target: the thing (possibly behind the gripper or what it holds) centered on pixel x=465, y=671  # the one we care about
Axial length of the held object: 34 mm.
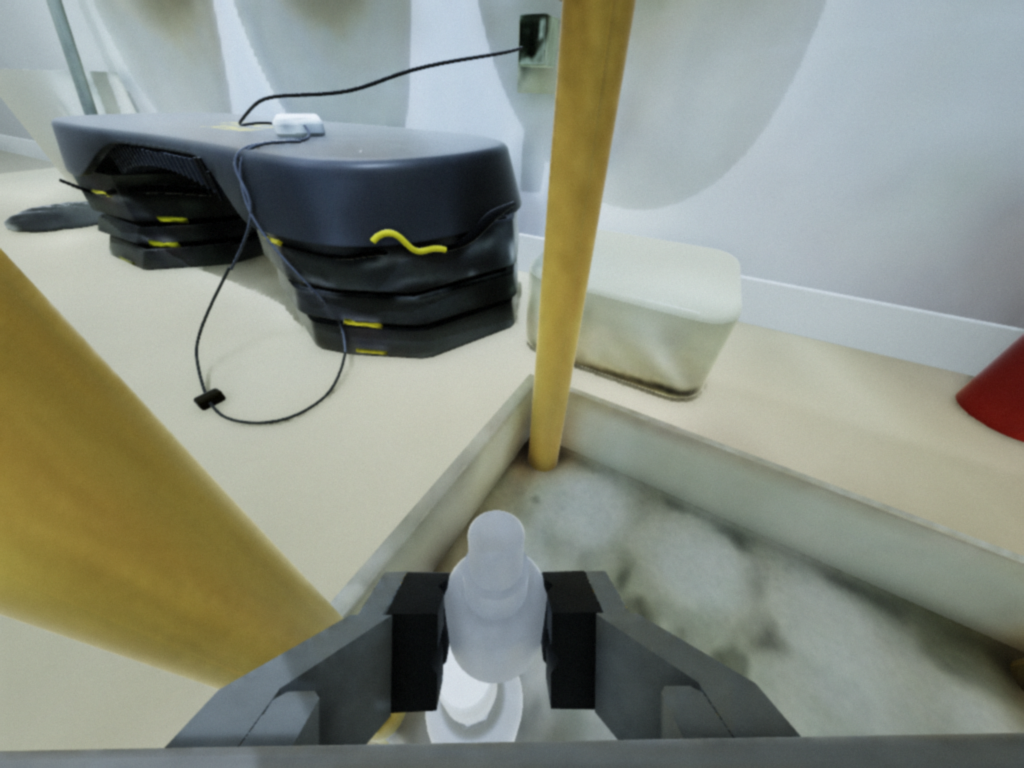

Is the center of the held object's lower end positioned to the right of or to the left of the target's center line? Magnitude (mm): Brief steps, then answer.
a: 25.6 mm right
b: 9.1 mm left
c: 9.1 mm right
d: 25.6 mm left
Lower end at [495, 625], target at [465, 671]
Gap along the axis ≈ 31.8 mm
Pushed straight on, it lands at [497, 657]
Its miss has a component of 31.3 px to the right
Scale that way ≈ 3.44 px/mm
Offset = 31.3 / 3.44 = 9.1 mm
=> c

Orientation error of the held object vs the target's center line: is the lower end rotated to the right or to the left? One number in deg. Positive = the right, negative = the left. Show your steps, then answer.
Lower end at [495, 625]
30 mm back along its center line: [496, 543]
If it were straight, that would be at [493, 575]
The difference has a component of 1.4 px to the right
At about 5.43 px/mm, that's 1.4 / 5.43 = 0.3 mm
Its rear end leans asin(0.3 / 30) = 1° that way, so its lower end points to the left
=> -1

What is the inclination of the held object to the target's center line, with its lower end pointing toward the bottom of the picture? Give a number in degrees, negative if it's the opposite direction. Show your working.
Lower end at [495, 625]
30 mm back along its center line: [496, 543]
If it were straight, that would be at [493, 575]
The difference has a component of 32.9 px toward the top of the picture
At about 5.65 px/mm, that's 32.9 / 5.65 = 5.8 mm
Its rear end leans asin(5.8 / 30) = 11° that way, so its lower end points toward the bottom of the picture
=> 11

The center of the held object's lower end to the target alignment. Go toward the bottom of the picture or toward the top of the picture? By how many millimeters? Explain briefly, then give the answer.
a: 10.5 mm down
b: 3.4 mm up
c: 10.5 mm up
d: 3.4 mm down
Lower end at [495, 625], target at [465, 671]
Gap along the axis ≈ 31.8 mm
Pushed straight on, it lands at [497, 657]
Its miss has a component of 14.7 px toward the top of the picture
Scale that way ≈ 4.37 px/mm
Offset = 14.7 / 4.37 = 3.4 mm
=> d

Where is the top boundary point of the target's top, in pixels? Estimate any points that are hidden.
[467, 637]

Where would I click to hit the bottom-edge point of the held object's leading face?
[493, 683]

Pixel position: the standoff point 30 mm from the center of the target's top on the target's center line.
[455, 644]

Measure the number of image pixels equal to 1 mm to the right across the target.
3.5

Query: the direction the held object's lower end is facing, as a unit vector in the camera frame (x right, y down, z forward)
[-0.03, 0.87, 0.50]

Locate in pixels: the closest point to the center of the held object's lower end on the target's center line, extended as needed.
[455, 642]
